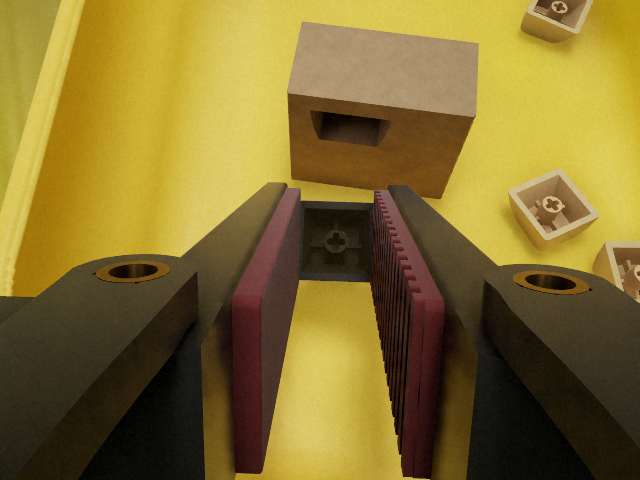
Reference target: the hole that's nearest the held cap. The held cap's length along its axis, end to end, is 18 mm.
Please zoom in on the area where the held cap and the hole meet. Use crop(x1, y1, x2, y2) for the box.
crop(250, 60, 500, 310)
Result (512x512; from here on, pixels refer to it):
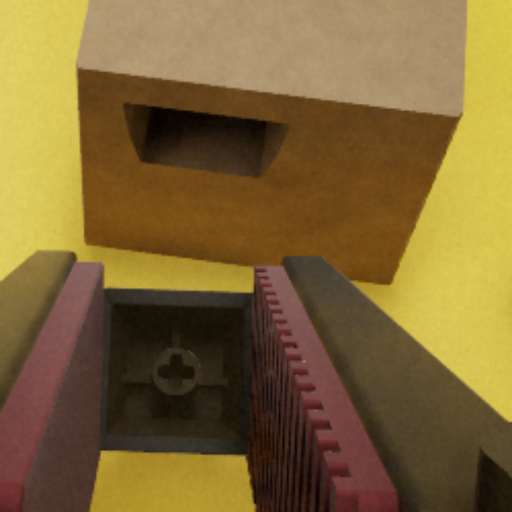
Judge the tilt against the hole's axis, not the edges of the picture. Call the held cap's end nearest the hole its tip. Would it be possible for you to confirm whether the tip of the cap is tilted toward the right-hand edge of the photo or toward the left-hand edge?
It is tilted toward the left-hand edge.
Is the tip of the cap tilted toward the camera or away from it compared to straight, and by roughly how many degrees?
Toward the camera, 11.7°
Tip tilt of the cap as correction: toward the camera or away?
As correction, the tip should be tilted 11.7° away from the camera.
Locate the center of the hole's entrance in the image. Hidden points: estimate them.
(203, 142)
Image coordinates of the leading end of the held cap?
(177, 300)
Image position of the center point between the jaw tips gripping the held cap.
(175, 365)
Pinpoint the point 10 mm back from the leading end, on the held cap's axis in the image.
(174, 386)
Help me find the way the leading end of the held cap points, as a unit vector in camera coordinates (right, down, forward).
[0.03, -0.97, 0.24]
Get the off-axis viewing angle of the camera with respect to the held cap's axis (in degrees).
73.0
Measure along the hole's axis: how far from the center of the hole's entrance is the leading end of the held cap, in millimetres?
22 mm
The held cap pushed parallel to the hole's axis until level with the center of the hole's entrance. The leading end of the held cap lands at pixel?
(201, 143)
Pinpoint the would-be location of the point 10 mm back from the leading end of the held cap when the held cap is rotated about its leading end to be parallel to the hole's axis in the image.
(165, 379)
